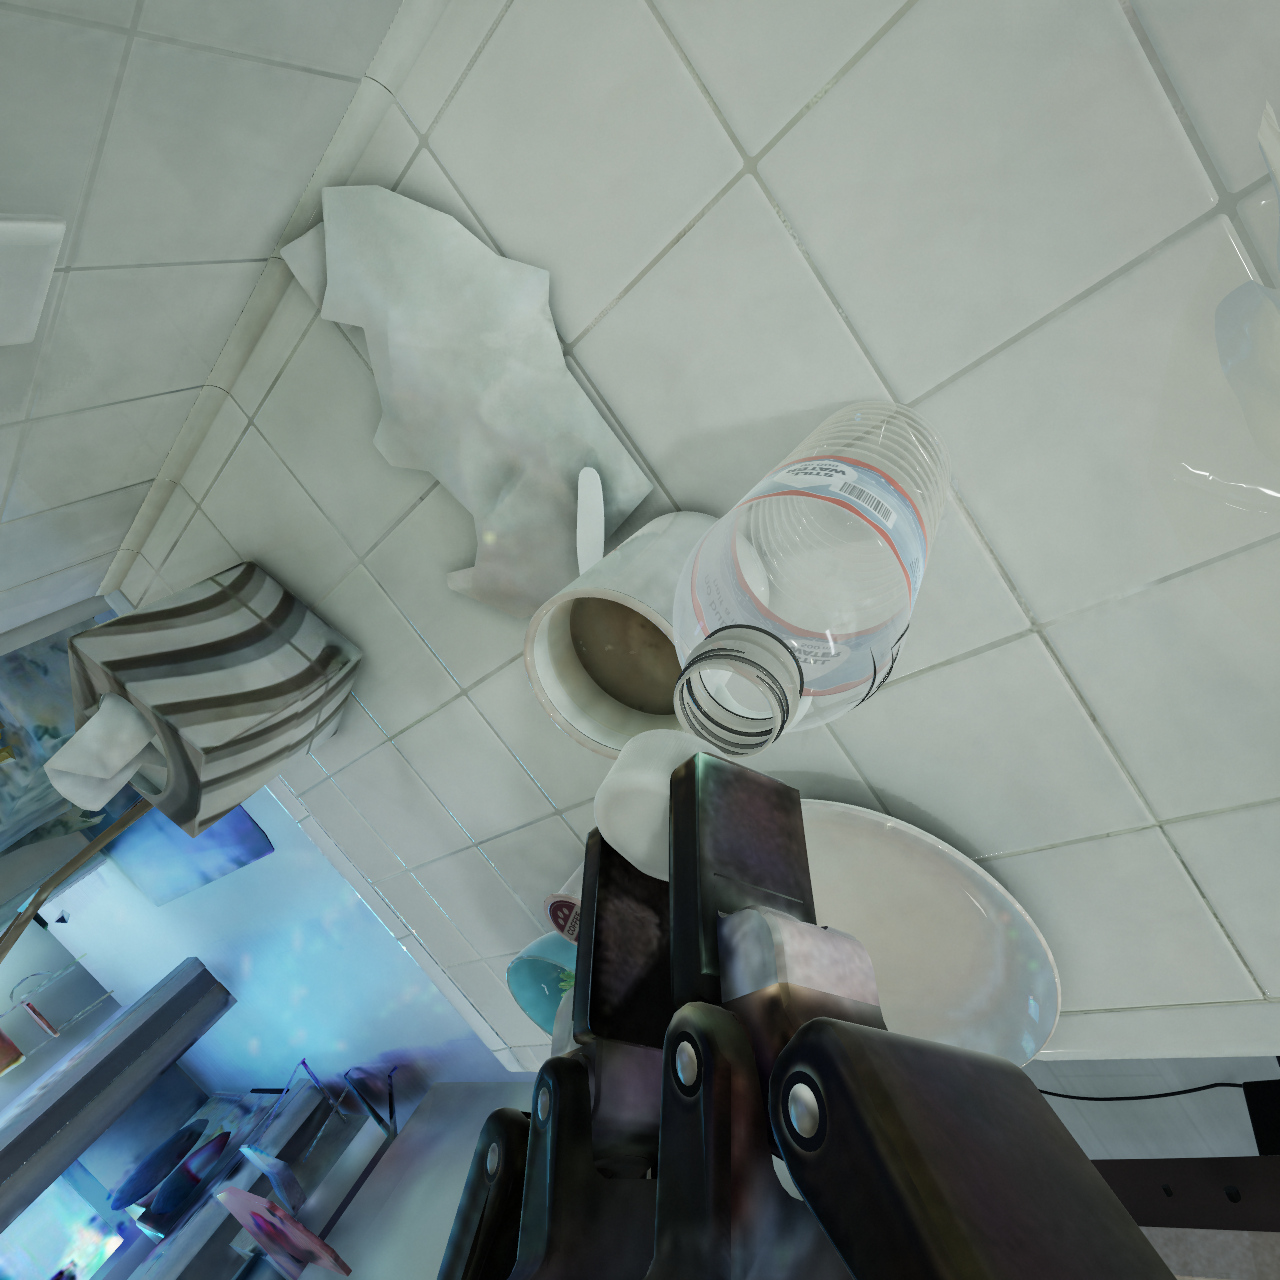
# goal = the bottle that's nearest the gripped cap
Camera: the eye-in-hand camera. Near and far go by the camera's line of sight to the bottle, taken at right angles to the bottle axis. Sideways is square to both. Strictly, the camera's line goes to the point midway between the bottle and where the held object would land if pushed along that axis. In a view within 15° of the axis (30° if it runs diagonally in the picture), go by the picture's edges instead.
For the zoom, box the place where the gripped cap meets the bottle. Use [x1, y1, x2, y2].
[550, 620, 870, 940]
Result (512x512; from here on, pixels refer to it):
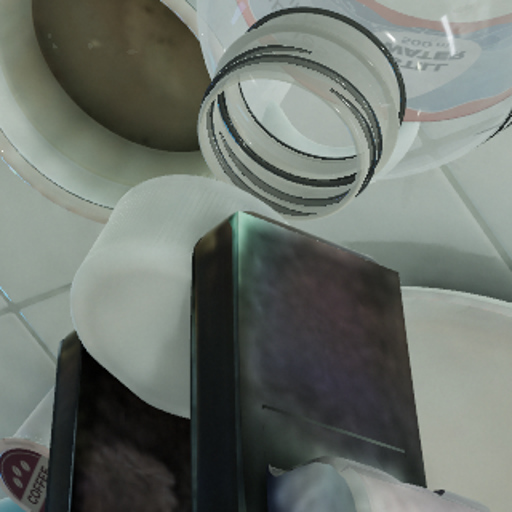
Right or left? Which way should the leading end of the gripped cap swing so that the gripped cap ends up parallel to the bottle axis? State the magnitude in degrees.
3° right
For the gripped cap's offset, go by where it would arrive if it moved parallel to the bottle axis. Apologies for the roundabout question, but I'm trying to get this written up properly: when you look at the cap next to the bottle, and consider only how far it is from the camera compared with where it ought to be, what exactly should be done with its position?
Move it farther from the camera
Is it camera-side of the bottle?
Yes.
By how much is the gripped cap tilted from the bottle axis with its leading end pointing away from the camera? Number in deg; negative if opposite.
-2
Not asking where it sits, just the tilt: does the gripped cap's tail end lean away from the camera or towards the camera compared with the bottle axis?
Away
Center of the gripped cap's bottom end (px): [211, 262]
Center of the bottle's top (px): [277, 150]
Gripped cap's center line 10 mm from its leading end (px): [180, 323]
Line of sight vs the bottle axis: 40°
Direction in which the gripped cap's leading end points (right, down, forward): [0.39, -0.51, 0.77]
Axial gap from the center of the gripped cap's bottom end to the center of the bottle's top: 26 mm
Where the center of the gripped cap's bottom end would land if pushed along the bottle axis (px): [286, 142]
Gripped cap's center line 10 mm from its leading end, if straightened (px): [176, 319]
